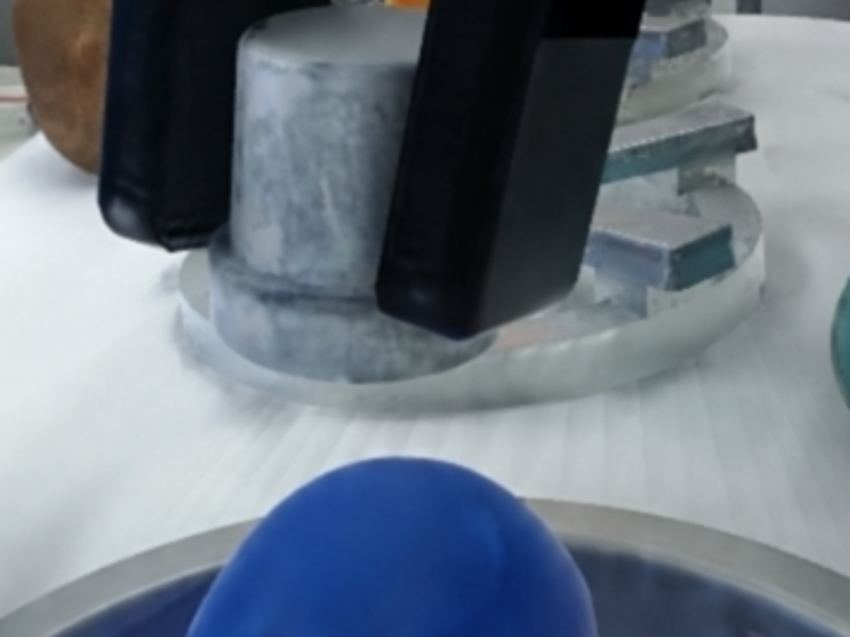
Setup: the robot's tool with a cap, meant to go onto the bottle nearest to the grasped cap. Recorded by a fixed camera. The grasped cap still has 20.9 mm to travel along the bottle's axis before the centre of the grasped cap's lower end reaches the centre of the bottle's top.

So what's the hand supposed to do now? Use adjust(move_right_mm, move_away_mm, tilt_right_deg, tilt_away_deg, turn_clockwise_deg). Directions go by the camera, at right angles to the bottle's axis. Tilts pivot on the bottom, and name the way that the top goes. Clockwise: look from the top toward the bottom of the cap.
adjust(-0.5, 4.5, -7, 4, 0)
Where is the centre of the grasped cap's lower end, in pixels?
[358, 314]
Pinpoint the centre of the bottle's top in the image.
[375, 494]
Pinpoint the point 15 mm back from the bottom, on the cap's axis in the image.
[360, 148]
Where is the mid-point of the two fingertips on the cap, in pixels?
[330, 263]
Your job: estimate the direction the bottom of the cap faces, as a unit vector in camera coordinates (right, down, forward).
[0.02, 0.86, 0.50]
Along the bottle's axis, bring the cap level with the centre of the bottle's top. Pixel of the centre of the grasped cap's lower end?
[383, 518]
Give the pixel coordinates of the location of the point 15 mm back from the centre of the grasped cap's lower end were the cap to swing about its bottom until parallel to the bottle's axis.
[337, 146]
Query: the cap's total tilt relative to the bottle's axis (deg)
8
